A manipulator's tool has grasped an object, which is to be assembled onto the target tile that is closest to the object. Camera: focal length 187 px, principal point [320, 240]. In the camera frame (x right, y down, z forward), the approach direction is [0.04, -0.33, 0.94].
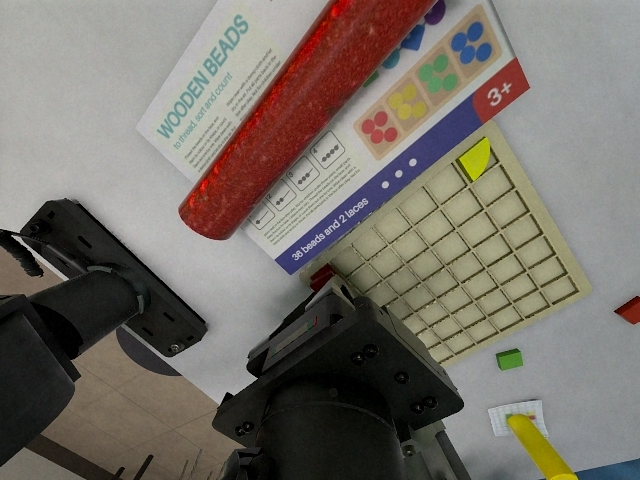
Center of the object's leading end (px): [327, 285]
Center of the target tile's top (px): [326, 279]
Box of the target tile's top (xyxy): [310, 264, 343, 293]
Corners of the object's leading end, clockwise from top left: [309, 282], [331, 269], [345, 288], [324, 300]
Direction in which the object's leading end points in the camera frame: [0.04, -0.36, 0.93]
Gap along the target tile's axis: 1.75 cm
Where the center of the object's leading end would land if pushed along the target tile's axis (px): [327, 276]

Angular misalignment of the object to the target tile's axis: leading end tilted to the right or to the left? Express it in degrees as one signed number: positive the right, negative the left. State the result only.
+0.2

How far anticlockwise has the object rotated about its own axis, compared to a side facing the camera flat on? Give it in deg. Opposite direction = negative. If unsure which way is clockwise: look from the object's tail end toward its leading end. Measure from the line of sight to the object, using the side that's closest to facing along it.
+35.2

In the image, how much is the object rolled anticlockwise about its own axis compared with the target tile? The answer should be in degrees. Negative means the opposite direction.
-8.7

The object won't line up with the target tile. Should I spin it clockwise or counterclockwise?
Spin it 8.7° counterclockwise.

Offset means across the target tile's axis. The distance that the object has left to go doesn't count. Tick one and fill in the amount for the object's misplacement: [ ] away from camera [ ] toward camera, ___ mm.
Toward camera, 4.0 mm

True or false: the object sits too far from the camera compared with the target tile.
False
